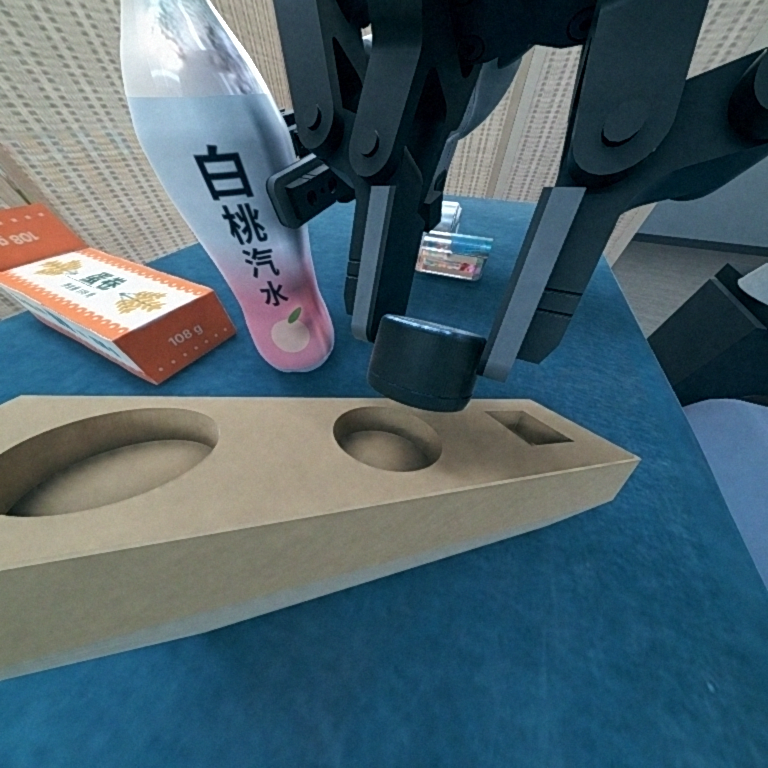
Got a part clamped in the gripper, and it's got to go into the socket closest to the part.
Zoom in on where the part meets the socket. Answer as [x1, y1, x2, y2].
[230, 300, 520, 590]
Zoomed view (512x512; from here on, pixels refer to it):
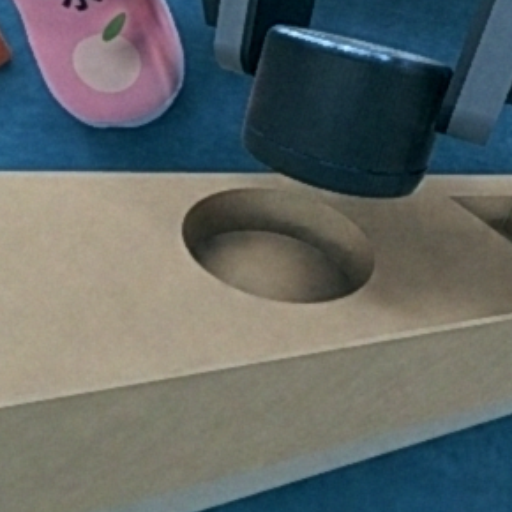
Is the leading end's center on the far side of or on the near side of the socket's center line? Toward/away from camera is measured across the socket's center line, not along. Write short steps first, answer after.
Leading end at (329, 156), socket at (279, 234)
Gap along the axis ≈ 18.0 mm
Pushed straight in, it lands at (307, 245)
Its miss has a component of 4.1 px to the near side
Scale that way ≈ 2.93 px/mm
Offset = 4.1 / 2.93 = 1.4 mm
Answer: Near side
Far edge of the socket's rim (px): (291, 192)
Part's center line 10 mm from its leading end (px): (344, 100)
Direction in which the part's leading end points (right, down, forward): [-0.21, 0.92, 0.32]
